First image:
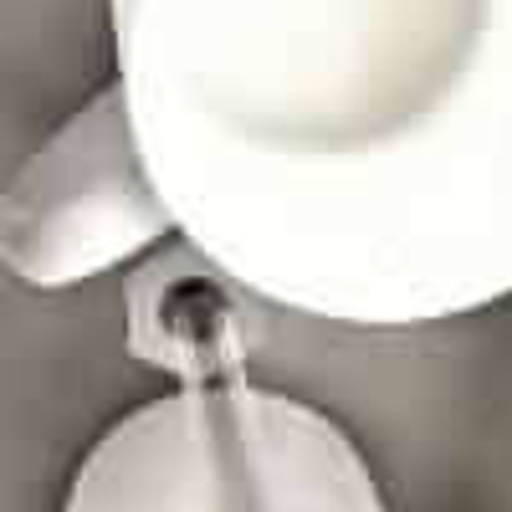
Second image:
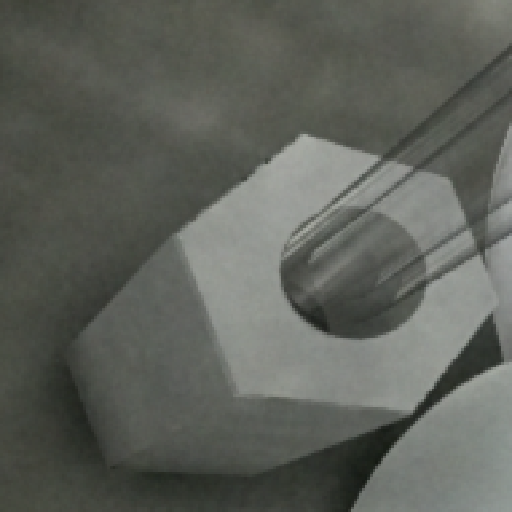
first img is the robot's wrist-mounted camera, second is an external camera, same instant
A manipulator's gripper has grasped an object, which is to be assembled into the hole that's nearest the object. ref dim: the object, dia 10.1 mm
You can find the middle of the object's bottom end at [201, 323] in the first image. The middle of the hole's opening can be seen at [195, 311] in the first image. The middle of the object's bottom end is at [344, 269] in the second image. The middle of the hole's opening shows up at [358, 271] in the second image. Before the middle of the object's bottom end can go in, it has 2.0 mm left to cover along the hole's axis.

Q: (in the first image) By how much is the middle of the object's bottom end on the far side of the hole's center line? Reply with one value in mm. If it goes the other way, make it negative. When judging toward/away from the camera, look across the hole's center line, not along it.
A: 2

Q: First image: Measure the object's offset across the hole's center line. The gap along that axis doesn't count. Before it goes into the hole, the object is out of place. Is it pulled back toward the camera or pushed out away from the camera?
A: Pushed out

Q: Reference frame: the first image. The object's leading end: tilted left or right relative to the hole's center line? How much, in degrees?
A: Right, 0.7 degrees

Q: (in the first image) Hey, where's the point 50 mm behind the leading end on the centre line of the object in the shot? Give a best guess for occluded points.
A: [226, 442]

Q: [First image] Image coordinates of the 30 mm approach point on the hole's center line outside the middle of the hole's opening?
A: [210, 374]

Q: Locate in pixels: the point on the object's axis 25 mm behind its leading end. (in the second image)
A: [477, 172]

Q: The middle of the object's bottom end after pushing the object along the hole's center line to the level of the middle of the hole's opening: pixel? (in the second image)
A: [336, 275]

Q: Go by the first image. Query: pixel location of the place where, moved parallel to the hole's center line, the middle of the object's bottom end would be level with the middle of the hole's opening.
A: [200, 320]

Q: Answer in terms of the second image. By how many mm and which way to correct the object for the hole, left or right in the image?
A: 2 mm right

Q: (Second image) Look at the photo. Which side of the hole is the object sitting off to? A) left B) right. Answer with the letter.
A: A

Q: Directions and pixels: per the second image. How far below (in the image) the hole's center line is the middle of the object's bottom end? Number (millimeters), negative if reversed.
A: 1

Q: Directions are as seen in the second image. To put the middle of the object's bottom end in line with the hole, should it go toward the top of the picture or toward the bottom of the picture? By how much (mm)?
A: Up, 1 mm
